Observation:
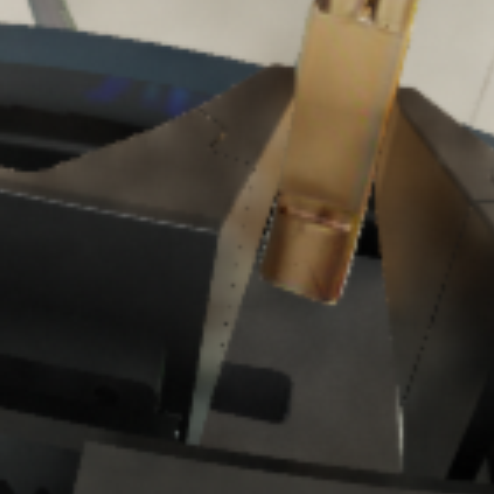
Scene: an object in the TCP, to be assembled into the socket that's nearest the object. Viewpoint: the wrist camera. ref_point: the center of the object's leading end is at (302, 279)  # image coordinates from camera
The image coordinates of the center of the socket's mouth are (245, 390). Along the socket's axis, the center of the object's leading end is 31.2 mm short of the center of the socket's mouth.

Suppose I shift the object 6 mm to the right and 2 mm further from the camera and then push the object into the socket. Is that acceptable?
No. That move goes the wrong way. Swing the object's tail end 5° further from the camera, pivoting on its leading end. Move the object 6 mm to the left and 2 mm further from the camera. Then guide it straight in.
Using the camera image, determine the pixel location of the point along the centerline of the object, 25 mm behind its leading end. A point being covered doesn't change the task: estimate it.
(328, 168)
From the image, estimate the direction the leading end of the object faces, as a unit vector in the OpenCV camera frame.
[-0.22, 0.86, 0.46]
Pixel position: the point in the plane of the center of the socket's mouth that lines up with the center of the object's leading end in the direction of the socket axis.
(273, 403)
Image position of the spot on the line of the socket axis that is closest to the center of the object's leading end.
(271, 266)
